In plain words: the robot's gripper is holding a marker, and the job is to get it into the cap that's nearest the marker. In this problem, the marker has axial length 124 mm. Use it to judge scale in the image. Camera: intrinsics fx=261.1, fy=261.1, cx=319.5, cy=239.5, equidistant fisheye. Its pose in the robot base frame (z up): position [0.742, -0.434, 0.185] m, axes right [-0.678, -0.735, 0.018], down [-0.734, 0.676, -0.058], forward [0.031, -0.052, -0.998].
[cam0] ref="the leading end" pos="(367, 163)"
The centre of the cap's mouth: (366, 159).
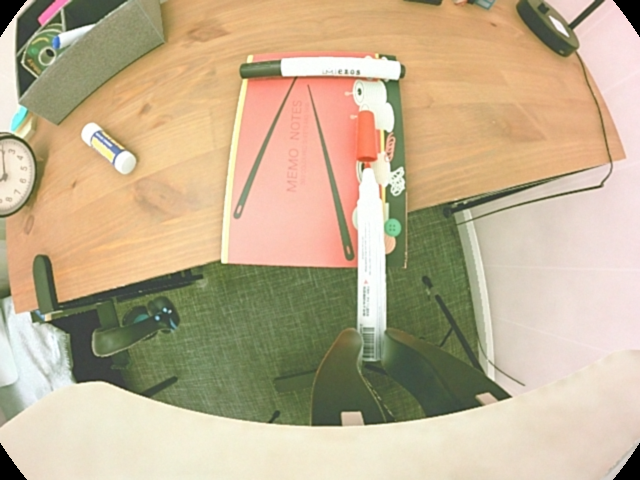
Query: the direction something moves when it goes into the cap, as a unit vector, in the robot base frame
[0.71, -0.70, 0.04]
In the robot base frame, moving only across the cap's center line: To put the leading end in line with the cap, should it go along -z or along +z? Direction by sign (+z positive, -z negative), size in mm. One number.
1.7
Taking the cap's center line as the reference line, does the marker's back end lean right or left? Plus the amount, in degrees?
right, 3°
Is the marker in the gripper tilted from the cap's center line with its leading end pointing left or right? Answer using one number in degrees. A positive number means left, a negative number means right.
3
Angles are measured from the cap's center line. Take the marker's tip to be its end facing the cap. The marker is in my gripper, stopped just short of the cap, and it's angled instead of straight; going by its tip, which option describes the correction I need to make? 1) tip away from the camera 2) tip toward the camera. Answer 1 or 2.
2
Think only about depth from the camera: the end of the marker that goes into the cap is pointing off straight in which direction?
Away from the camera
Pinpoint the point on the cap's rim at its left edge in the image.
(357, 159)
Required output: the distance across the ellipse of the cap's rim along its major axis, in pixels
18 px
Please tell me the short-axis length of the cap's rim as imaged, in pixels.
6 px
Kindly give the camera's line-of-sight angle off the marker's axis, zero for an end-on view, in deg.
57°
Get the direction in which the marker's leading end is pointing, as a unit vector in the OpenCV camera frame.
[0.03, -0.96, 0.29]
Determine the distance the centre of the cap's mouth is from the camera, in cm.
18.0 cm
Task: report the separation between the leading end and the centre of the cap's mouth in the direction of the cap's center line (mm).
2.7 mm
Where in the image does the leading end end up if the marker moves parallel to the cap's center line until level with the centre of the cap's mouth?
(367, 160)
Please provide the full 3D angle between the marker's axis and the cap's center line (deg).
15°
